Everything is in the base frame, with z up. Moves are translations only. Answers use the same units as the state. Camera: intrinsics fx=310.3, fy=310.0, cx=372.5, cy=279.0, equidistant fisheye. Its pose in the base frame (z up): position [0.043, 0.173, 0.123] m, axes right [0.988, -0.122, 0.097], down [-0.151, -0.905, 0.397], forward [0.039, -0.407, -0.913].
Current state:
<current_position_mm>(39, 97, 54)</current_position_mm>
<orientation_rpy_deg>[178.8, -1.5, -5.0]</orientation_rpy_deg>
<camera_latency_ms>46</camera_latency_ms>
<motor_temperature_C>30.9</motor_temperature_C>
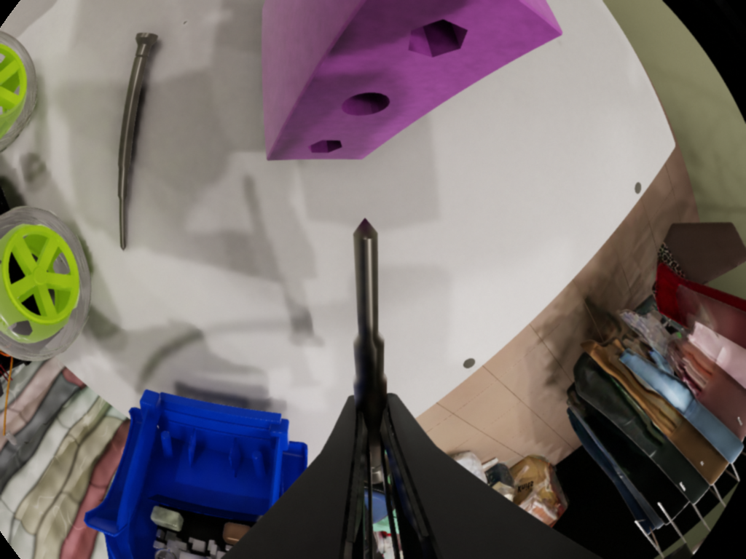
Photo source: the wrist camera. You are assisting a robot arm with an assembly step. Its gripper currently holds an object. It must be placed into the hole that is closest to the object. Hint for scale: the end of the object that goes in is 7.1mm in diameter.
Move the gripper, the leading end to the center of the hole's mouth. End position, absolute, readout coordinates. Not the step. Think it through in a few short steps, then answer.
Now at (39, 97, 54)
Move by (3, 20, -4)
x: 39 + 3 = 42
y: 97 + 20 = 117
z: 54 - 4 = 50
Final answer: (42, 117, 50)
